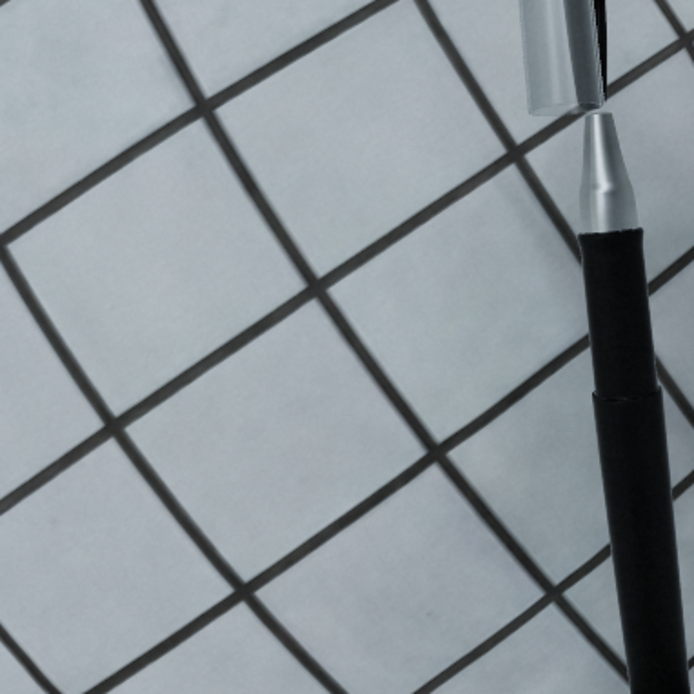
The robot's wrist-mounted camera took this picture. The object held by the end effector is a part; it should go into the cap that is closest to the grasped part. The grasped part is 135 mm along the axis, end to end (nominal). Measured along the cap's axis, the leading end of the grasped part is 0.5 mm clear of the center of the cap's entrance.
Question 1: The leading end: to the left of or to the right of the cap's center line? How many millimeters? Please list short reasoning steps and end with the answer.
Leading end at [598, 112], cap at [566, 109]
Gap along the axis ≈ 0.5 mm
Pushed straight in, it lands at [597, 109]
Its miss has a component of 31.4 px to the right
Scale that way ≈ 7.82 px/mm
Offset = 31.4 / 7.82 = 4.0 mm
Final answer: 4.0 mm right
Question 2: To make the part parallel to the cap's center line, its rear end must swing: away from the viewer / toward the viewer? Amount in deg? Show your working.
Leading end at [598, 112]
50 mm back along its center line: [637, 483]
If it were straight, that would be at [640, 492]
The difference has a component of 8.3 px away from the viewer
At about 2.17 px/mm, that's 8.3 / 2.17 = 3.8 mm
Its rear end leans asin(3.8 / 50) = 4° that way, so its leading end points toward the viewer
Final answer: 4 degrees toward
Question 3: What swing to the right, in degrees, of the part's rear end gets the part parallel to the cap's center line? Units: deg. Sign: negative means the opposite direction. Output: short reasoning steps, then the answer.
Leading end at [598, 112]
50 mm back along its center line: [637, 483]
If it were straight, that would be at [640, 492]
The difference has a component of 2.1 px to the left
At about 7.58 px/mm, that's 2.1 / 7.58 = 0.3 mm
Its rear end leans asin(0.3 / 50) = 0° that way
Final answer: 0
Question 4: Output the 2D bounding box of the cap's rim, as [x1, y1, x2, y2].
[530, 103, 601, 115]
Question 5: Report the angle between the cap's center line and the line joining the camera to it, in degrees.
82
